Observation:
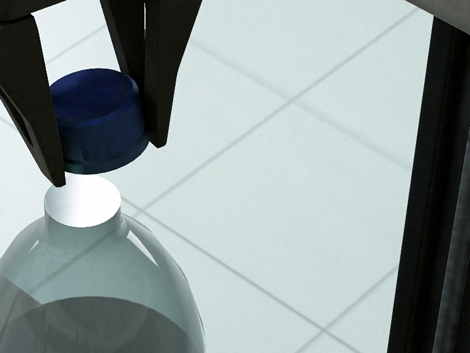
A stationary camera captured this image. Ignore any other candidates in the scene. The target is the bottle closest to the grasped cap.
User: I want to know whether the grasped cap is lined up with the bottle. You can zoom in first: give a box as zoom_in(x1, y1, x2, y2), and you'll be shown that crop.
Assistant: zoom_in(0, 30, 230, 260)
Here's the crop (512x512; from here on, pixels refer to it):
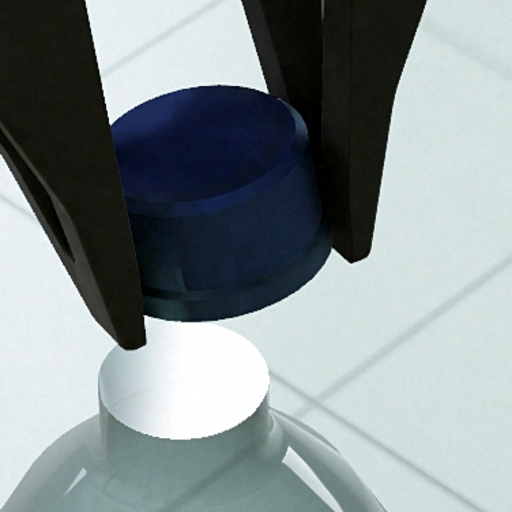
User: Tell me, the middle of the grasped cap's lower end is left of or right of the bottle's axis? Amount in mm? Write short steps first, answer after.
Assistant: Bottom at (218, 251), bottle at (183, 379)
Gap along the axis ≈ 16.6 mm
Pushed straight on, it lands at (220, 331)
Its miss has a component of 38.9 px right
Scale that way ≈ 6.54 px/mm
Offset = 38.9 / 6.54 = 5.9 mm
Answer: 5.9 mm right
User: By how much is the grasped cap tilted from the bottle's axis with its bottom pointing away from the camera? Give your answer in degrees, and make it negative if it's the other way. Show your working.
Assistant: If it were straight, the grasped cap would be seen about 48° from end-on
It's seen about 55° from end-on
Its back end leans 55 - 48 = 7° farther from the camera, so its bottom points closer to the camera
Answer: -7
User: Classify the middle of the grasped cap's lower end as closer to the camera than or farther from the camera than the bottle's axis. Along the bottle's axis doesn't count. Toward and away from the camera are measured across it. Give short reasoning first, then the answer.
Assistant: Bottom at (218, 251), bottle at (183, 379)
Gap along the axis ≈ 16.6 mm
Pushed straight on, it lands at (220, 331)
Its miss has a component of 46.7 px farther from the camera
Scale that way ≈ 4.47 px/mm
Offset = 46.7 / 4.47 = 10.4 mm
Answer: farther
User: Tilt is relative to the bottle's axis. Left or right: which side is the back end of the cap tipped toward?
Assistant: Left
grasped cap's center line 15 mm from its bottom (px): (200, 170)
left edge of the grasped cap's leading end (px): (103, 269)
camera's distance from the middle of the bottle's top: 60.3 cm
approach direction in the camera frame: [-0.03, 0.73, 0.68]
